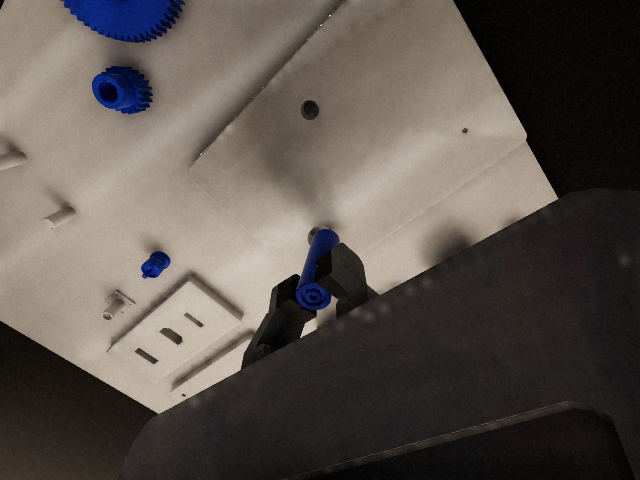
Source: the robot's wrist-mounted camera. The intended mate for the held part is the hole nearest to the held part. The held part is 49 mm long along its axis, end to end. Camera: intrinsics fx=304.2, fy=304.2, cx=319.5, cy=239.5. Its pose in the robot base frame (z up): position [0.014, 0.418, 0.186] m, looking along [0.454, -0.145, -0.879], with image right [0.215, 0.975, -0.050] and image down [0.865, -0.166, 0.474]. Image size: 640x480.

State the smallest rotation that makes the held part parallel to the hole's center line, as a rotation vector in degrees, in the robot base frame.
[-5, -1, 0]
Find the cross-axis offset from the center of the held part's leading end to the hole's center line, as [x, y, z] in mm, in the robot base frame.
[2.4, -3.9, 0.0]
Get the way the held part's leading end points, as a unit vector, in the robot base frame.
[-0.03, 0.10, -1.00]
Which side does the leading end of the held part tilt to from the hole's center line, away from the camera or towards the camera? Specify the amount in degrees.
Towards, 3.0°
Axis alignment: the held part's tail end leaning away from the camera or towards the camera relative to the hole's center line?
Away
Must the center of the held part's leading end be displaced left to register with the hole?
Yes
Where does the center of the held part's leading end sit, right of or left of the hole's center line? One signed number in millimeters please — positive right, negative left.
+3.1
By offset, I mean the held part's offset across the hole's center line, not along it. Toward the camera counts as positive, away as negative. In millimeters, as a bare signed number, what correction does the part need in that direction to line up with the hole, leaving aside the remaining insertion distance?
-3.4
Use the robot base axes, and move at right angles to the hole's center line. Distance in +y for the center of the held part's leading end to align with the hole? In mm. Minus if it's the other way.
-3.9
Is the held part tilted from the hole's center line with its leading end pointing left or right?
Right
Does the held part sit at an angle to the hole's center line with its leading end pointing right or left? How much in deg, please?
Right, 4.8°
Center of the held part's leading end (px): (326, 240)
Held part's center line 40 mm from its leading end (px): (316, 284)
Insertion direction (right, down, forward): [0.05, -0.47, 0.88]
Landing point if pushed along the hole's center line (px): (326, 234)
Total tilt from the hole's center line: 5.7°
